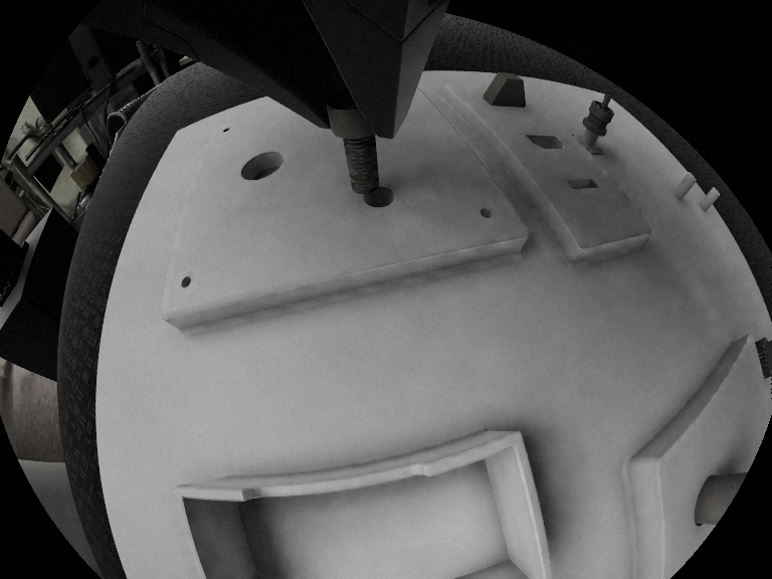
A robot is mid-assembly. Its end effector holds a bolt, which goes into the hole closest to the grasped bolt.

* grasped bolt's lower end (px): [365, 185]
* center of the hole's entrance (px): [379, 196]
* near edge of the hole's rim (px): [380, 207]
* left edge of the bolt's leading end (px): [351, 186]
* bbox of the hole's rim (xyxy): [363, 186, 394, 207]
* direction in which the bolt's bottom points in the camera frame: [0.04, 0.44, 0.89]
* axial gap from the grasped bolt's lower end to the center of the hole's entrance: 2.6 mm
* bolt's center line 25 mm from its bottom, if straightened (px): [357, 108]
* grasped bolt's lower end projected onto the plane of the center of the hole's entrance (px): [366, 191]

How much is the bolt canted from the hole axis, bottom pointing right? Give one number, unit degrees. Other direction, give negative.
1

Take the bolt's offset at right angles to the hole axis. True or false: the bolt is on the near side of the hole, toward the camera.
False

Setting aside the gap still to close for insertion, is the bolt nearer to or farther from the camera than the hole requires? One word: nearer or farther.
farther
